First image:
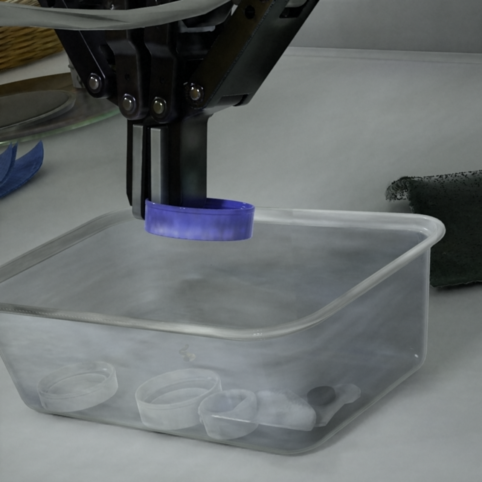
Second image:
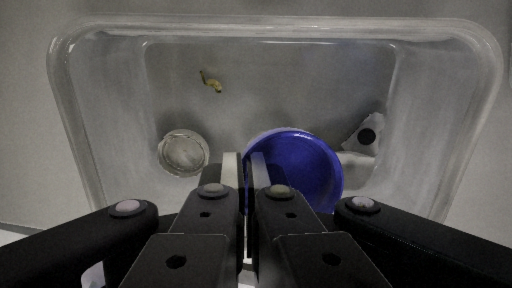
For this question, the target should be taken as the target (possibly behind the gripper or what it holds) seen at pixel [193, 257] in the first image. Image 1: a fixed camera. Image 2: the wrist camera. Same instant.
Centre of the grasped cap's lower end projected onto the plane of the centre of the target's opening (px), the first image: (203, 260)
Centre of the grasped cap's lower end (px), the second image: (285, 175)
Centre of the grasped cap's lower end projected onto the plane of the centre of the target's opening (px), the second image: (283, 162)

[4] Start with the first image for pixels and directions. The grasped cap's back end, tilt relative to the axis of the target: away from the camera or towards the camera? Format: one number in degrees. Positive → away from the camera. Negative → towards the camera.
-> +9

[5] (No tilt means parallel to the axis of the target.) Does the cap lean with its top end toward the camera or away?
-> away

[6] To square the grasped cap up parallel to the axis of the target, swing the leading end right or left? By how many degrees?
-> 15° right
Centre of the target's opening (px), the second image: (269, 159)
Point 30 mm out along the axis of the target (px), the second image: (271, 204)

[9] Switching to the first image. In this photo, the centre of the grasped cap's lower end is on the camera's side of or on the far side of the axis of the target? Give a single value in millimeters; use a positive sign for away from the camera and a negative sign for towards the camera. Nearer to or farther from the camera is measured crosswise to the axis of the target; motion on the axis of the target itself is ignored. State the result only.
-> -5.2

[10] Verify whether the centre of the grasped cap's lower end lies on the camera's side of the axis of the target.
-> Yes
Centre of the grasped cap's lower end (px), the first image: (198, 233)
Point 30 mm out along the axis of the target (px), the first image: (177, 181)

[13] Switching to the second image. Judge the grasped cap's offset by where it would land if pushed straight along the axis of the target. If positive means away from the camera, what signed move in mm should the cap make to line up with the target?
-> -2.0 mm

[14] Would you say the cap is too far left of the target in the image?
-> No

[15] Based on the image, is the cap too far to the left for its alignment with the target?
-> No
